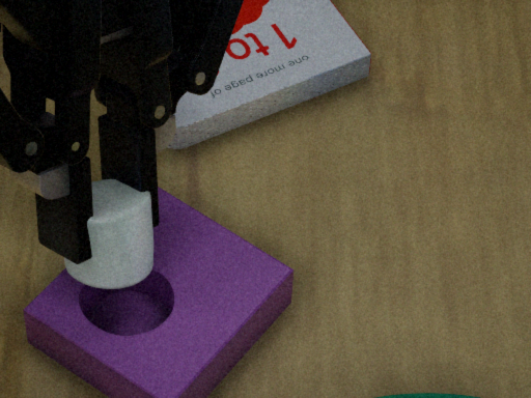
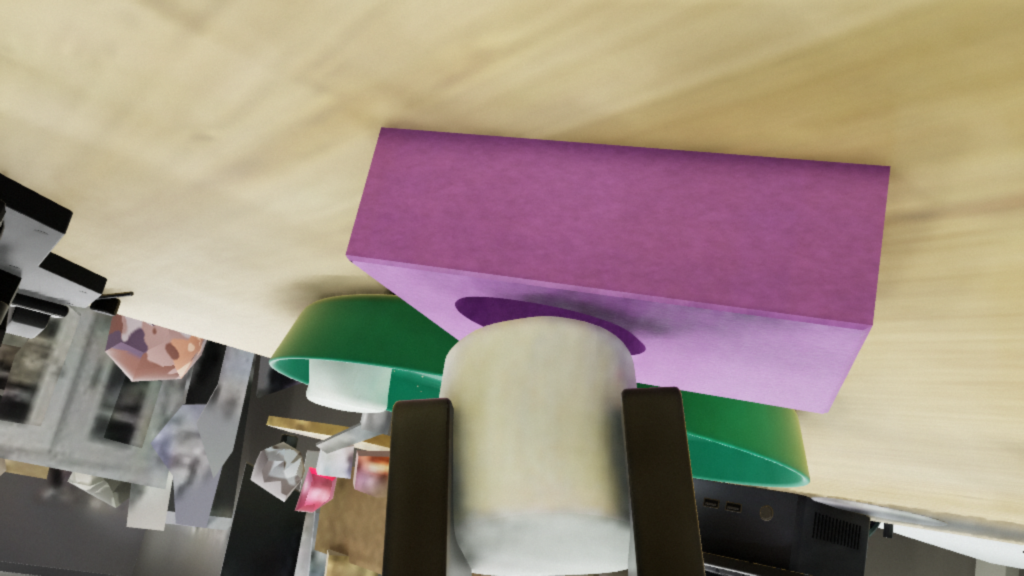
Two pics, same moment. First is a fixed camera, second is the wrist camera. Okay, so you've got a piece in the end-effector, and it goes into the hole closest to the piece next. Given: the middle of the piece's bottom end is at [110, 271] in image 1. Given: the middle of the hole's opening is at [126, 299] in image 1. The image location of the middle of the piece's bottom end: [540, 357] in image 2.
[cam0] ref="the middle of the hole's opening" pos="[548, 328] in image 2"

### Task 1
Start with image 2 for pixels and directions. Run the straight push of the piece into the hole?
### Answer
Not yet. Swing the piece's back end 11.8° to the left and 19.1° further from the camera, pivoting on its leading end. Move the piece 9.0 mm further from the camera. Then guide it straight in.
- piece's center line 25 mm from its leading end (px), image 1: [106, 207]
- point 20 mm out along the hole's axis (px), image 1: [124, 265]
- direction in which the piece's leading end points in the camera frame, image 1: [0.00, 0.87, 0.50]
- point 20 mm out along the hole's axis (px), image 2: [522, 452]
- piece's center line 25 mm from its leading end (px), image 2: [545, 526]
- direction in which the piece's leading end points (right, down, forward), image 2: [0.00, -0.84, 0.55]
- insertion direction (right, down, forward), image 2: [0.21, -0.95, 0.24]
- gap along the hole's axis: 6.4 mm
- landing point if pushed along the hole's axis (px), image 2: [549, 316]
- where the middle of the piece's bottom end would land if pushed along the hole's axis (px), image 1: [111, 282]
